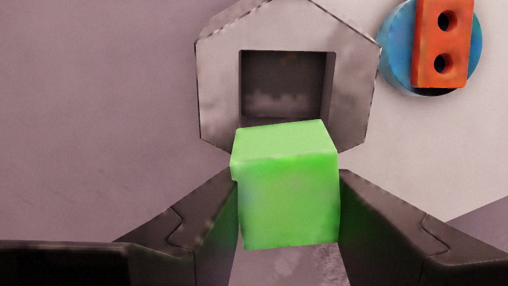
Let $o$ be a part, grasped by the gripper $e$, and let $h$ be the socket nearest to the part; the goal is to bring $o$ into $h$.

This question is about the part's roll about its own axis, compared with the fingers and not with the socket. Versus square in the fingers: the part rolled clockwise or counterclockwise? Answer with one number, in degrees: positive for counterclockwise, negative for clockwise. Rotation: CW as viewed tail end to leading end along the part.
8
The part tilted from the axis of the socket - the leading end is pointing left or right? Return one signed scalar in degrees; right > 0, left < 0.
-1
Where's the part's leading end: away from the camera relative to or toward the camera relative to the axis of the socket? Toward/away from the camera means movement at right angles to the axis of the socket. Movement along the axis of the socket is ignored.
Away
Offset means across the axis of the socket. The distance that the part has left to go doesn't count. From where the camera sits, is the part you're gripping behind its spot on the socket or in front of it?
Behind
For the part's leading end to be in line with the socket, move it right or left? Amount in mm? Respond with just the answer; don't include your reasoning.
2.9 mm right
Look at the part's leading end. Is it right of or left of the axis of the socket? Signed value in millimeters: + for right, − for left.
-2.9
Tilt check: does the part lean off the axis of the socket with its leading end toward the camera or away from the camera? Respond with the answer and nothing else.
Away
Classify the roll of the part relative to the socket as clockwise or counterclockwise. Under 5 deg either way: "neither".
Counterclockwise
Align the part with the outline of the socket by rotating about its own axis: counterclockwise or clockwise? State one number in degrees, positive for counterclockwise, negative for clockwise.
-8
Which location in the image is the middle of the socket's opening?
[284, 96]
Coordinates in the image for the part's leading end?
[282, 162]
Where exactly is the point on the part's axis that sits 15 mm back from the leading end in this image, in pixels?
[285, 183]
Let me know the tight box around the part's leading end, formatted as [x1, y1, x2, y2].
[235, 117, 326, 202]
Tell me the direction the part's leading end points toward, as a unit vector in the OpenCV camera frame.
[0.02, -0.36, 0.93]
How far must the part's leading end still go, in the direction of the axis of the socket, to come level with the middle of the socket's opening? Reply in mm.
8.3 mm
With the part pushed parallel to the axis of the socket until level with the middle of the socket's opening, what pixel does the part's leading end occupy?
[281, 149]
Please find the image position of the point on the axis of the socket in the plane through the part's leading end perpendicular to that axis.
[286, 106]
